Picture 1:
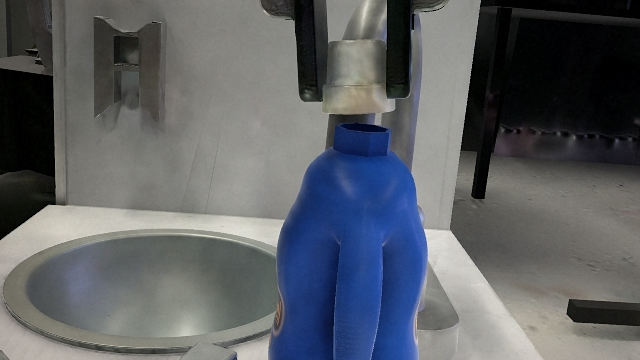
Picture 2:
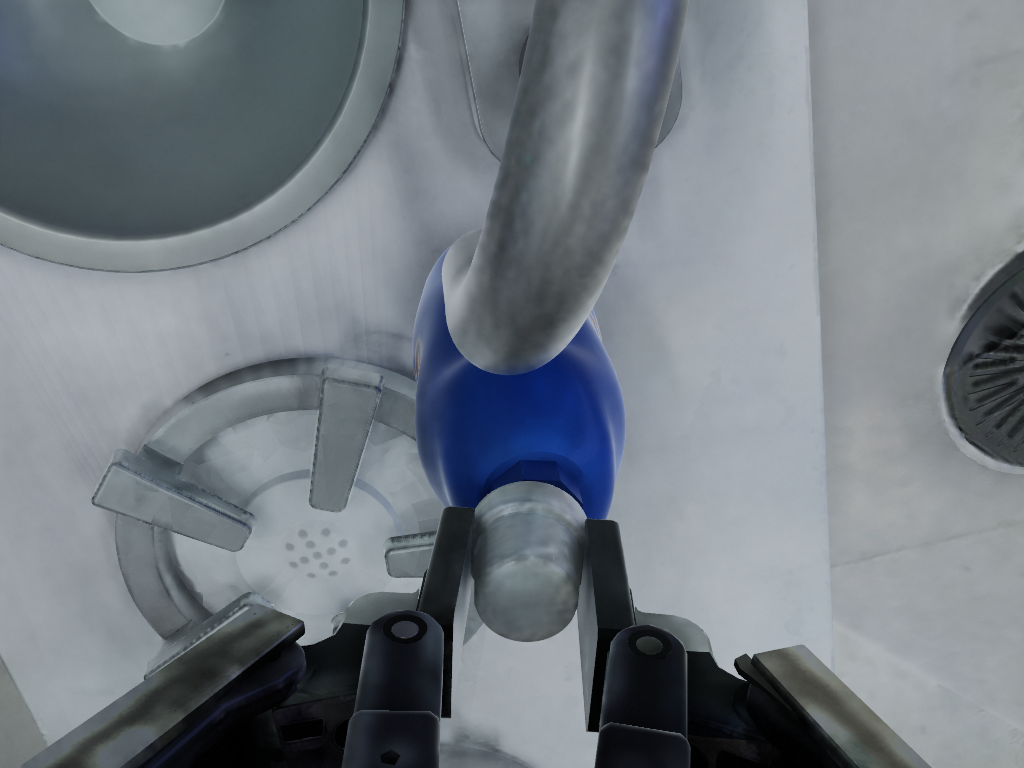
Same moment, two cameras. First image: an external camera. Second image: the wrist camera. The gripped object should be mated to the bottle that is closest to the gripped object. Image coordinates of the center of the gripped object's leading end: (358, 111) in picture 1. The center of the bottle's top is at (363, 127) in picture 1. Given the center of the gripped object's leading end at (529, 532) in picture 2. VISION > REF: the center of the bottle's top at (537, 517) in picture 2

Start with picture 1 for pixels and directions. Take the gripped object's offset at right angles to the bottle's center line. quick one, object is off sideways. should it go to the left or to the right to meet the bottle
to the right
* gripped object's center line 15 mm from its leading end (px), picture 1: (357, 66)
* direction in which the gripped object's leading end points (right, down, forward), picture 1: [0.03, 0.98, 0.21]
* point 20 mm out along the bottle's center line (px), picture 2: (548, 574)
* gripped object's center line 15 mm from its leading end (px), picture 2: (527, 575)
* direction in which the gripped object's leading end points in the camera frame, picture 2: [0.03, -0.41, 0.91]
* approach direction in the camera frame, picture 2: [-0.08, -0.42, 0.90]
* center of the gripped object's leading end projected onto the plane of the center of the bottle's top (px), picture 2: (526, 518)
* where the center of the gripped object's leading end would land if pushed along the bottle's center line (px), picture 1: (357, 126)
